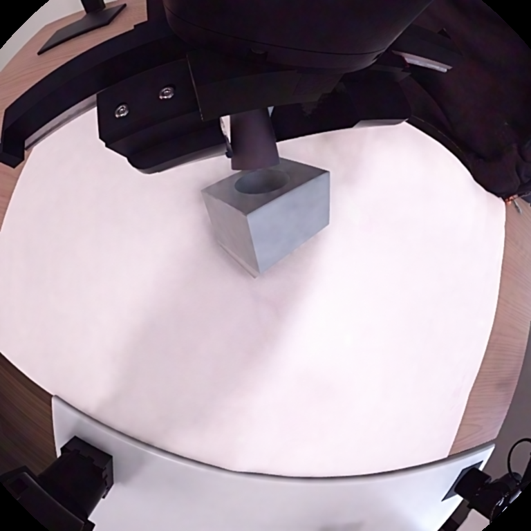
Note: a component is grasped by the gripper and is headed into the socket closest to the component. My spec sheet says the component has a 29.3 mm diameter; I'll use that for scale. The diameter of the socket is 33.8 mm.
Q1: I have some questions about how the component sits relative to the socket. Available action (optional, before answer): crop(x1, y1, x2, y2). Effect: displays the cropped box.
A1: crop(170, 70, 320, 220)
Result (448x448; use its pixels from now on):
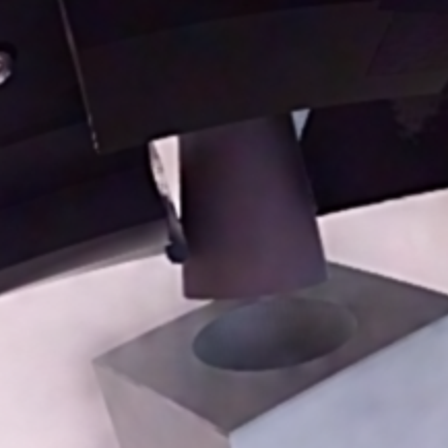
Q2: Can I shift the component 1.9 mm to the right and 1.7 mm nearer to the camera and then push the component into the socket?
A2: No. Swing the component's back end 3° to the left and 12° nearer to the camera, pivoting on its leading end. Then make that move, and guide it straight in.
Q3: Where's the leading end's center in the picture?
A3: (256, 284)
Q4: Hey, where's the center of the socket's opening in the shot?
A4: (273, 331)
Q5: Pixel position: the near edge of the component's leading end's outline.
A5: (258, 296)
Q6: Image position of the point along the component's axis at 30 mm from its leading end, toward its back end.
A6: (237, 137)
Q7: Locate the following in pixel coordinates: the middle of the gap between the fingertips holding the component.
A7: (239, 221)
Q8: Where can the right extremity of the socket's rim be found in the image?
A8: (355, 318)
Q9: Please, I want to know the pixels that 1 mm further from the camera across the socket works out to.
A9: 2.0
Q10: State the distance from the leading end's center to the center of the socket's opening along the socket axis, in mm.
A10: 10.2 mm
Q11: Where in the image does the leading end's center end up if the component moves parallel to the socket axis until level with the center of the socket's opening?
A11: (264, 329)
